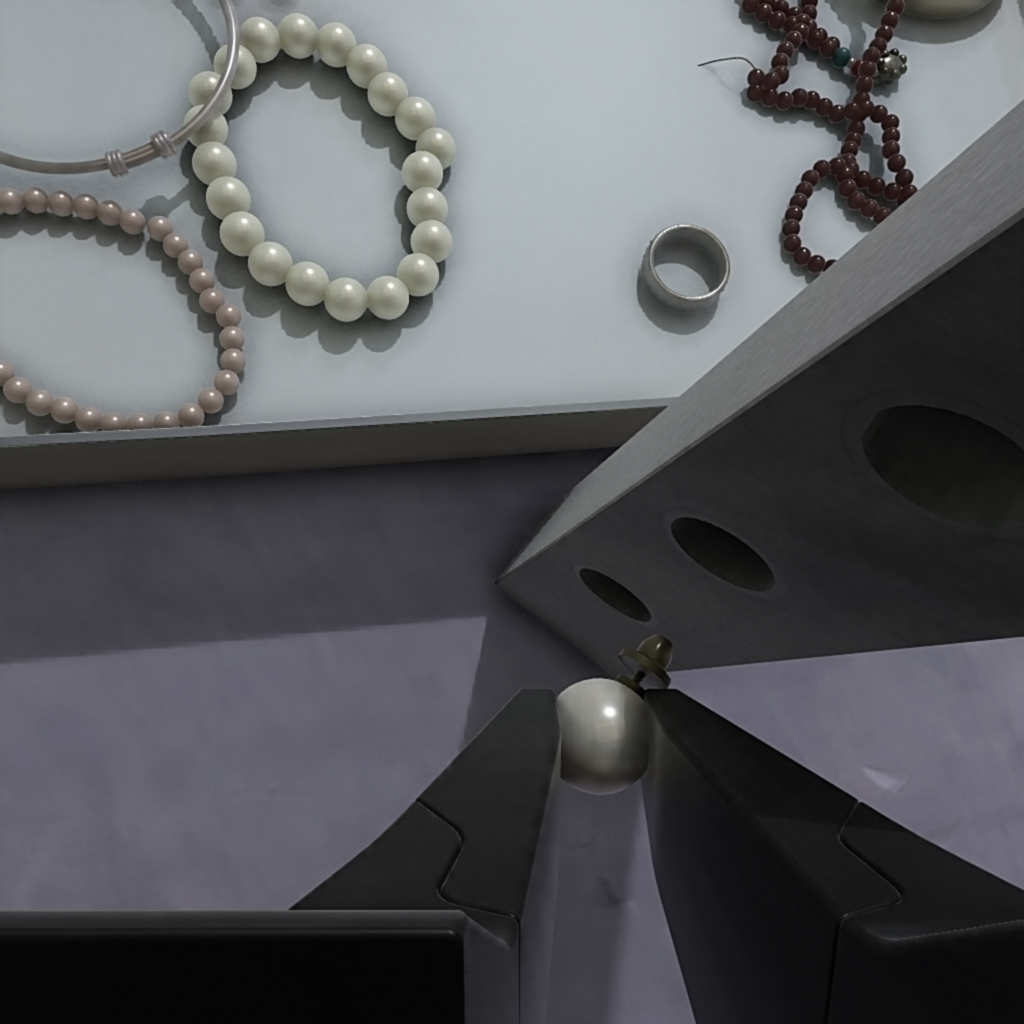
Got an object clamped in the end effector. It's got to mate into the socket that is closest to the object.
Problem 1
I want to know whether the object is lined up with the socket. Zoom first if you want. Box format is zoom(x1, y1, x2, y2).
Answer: zoom(470, 310, 970, 810)
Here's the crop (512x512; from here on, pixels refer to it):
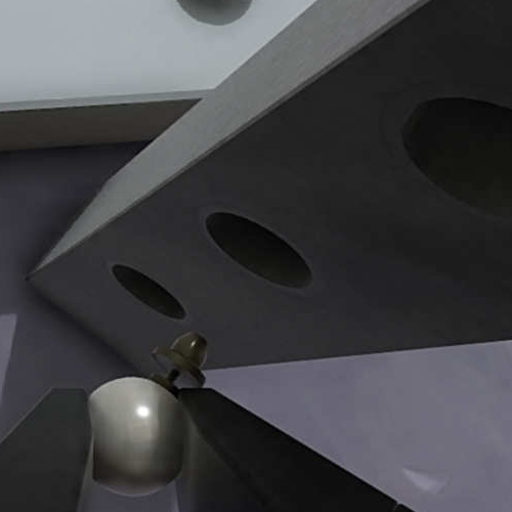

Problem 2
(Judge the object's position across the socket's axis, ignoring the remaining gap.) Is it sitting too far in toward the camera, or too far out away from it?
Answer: Too far in toward the camera

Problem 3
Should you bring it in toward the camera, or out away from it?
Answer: Out away from it

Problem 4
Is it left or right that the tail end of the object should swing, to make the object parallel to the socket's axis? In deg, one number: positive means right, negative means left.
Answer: +1

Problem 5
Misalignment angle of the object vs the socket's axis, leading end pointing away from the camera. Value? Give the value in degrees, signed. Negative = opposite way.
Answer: 0

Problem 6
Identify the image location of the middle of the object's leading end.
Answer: (200, 336)

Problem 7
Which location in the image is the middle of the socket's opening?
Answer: (257, 250)

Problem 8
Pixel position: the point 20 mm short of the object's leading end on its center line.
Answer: (101, 480)

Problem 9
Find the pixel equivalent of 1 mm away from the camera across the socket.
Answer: 3.0

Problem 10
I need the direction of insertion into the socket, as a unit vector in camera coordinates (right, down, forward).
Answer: [0.58, -0.76, 0.28]

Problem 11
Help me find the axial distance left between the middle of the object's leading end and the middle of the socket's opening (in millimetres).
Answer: 14.8 mm

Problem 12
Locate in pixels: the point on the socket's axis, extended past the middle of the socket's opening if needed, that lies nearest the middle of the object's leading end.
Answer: (194, 345)

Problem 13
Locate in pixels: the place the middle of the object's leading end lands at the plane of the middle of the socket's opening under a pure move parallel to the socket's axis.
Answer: (265, 238)

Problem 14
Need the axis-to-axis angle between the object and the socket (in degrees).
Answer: 1°
